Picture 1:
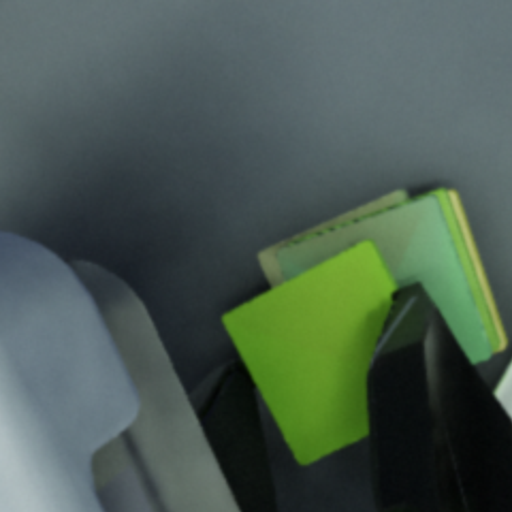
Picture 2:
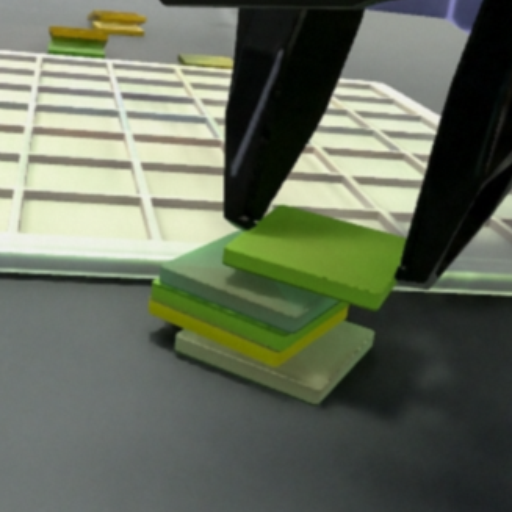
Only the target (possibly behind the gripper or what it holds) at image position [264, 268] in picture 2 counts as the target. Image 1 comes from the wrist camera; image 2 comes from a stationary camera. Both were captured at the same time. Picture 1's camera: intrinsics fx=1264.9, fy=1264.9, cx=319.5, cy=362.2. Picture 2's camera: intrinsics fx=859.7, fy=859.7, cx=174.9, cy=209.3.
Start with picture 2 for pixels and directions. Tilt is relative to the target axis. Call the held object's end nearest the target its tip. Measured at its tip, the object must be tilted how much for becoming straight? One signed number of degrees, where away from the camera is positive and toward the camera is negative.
-2°

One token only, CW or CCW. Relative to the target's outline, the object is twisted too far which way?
CCW

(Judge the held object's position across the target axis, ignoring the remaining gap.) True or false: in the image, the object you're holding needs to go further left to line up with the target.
True

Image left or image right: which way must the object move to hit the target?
Image left

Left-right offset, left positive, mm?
-9.5 mm

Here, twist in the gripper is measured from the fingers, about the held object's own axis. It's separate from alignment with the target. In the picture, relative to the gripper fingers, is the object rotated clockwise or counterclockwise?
It's rotated counterclockwise.
